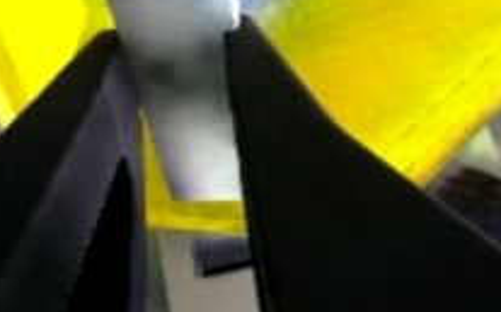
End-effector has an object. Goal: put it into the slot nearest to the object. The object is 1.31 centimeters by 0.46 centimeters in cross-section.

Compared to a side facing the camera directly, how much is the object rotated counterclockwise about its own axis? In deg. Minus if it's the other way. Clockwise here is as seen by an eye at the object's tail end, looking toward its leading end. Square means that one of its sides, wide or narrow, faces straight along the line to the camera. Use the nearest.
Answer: -13
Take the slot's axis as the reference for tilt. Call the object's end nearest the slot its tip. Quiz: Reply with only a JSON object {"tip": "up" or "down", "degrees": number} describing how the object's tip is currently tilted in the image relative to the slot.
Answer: {"tip": "down", "degrees": 11}
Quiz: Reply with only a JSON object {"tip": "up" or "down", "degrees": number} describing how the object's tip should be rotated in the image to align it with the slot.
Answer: {"tip": "up", "degrees": 11}
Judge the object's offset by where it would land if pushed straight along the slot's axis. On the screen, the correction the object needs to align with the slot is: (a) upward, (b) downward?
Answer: (b) downward
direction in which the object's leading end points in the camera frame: [0.08, 0.64, 0.77]
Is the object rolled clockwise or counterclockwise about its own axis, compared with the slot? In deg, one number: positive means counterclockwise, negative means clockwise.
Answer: -12
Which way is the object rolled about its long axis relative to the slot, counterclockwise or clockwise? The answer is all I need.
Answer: clockwise
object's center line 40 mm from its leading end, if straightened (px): (192, 88)
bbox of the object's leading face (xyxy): [171, 171, 259, 201]
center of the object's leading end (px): (215, 186)
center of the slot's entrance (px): (234, 250)
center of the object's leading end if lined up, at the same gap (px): (226, 212)
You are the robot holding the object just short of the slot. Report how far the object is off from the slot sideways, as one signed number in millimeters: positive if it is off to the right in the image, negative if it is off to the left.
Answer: -1.7 mm
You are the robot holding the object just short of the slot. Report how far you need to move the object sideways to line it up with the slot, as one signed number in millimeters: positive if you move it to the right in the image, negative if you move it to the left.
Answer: +1.7 mm
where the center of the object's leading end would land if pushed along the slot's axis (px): (225, 228)
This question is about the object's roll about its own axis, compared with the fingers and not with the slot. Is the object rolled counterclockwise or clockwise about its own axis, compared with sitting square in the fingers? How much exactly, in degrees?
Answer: clockwise, 6°
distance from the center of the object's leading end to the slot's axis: 4.2 mm
